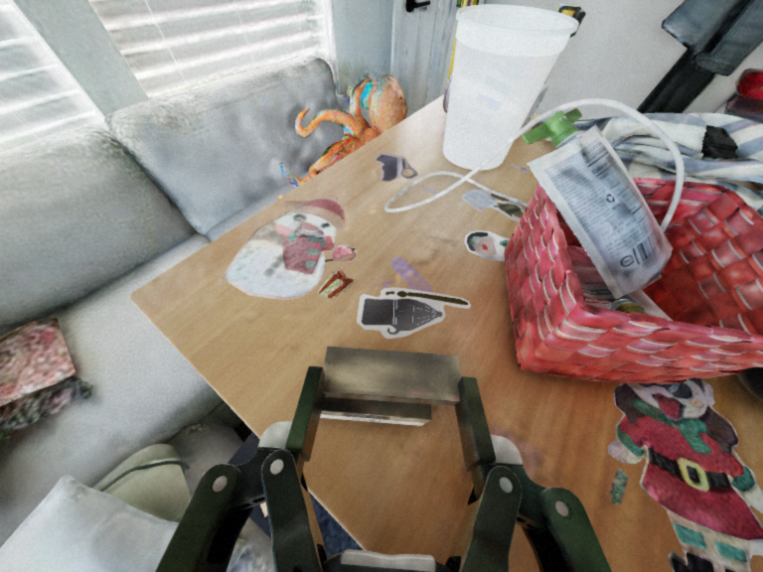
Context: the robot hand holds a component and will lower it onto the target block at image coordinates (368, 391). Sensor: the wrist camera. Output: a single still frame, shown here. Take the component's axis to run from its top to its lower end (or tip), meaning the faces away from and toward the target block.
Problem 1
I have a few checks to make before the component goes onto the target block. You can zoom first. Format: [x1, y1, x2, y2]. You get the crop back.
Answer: [220, 290, 500, 570]
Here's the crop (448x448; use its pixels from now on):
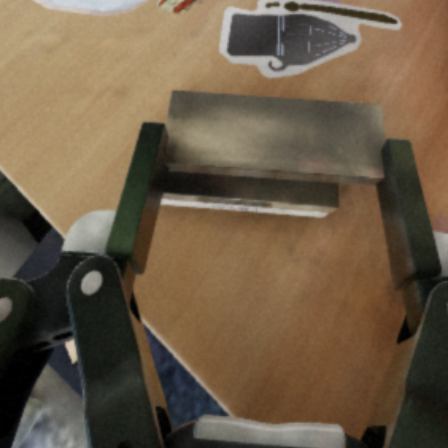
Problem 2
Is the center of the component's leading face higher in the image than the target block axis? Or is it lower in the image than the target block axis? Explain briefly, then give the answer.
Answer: Lower end at [273, 142], target block at [237, 163]
Gap along the axis ≈ 7.0 mm
Pushed straight on, it lands at [272, 147]
Its miss has a component of 15.7 px up in the image
Scale that way ≈ 2.78 px/mm
Offset = 15.7 / 2.78 = 5.6 mm
=> higher
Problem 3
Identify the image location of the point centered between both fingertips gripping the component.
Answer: [275, 122]
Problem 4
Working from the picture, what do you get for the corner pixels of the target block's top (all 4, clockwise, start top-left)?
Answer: [145, 121], [337, 136], [340, 209], [129, 191]
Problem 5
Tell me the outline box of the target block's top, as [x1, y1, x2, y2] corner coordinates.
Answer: [129, 121, 340, 209]
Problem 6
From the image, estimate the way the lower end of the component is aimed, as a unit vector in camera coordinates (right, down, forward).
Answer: [-0.02, 0.55, 0.83]
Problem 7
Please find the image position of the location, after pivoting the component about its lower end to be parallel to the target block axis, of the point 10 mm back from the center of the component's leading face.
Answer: [274, 135]
